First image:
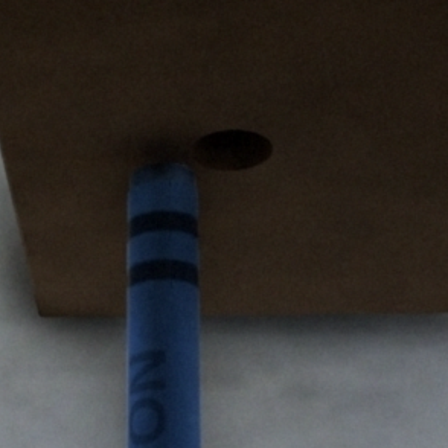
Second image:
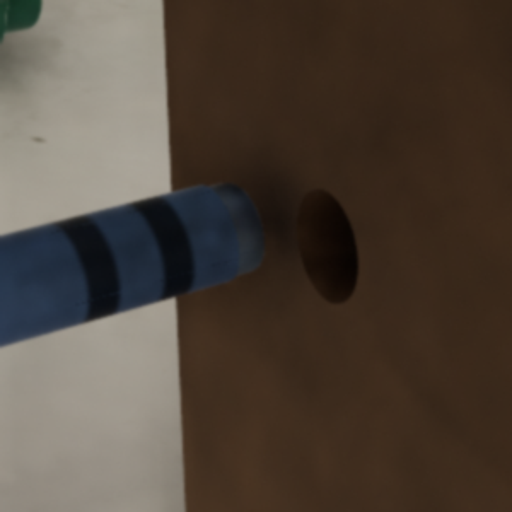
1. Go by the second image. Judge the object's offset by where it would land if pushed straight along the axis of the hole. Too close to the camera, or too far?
Too far.

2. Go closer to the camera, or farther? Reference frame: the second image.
Closer.

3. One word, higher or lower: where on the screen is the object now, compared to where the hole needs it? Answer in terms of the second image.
higher

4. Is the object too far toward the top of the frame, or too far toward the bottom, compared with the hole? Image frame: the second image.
Too far toward the top

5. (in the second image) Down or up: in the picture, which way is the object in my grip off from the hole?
up

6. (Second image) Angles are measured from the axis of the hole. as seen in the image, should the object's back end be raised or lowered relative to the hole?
it should be raised.

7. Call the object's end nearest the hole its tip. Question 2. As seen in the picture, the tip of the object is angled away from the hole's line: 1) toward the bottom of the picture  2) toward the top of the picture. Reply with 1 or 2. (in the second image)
2
